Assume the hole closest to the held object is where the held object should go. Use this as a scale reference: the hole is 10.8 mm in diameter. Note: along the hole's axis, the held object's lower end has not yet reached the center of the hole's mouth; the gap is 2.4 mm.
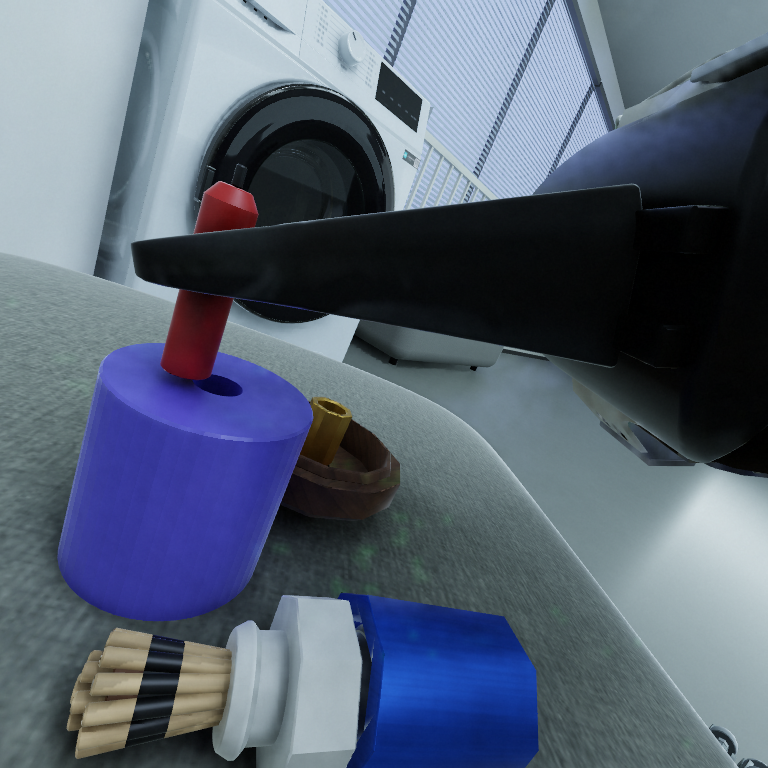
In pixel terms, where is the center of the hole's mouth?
(218, 384)

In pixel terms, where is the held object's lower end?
(186, 369)

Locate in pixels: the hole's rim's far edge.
(220, 375)

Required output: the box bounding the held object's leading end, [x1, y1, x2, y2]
[159, 359, 210, 380]

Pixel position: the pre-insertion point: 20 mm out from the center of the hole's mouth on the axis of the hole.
(244, 300)

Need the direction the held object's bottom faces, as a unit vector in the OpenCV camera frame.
[-0.38, 0.88, 0.28]

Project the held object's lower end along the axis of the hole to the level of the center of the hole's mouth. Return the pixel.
(183, 379)

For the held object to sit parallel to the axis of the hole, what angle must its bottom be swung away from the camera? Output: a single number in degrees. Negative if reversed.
-1

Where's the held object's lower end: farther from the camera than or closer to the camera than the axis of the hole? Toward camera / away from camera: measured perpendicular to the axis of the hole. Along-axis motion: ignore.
Closer

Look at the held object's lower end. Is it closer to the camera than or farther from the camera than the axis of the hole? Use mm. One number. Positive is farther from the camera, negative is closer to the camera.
-2.1

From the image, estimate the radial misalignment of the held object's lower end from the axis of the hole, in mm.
7.4 mm
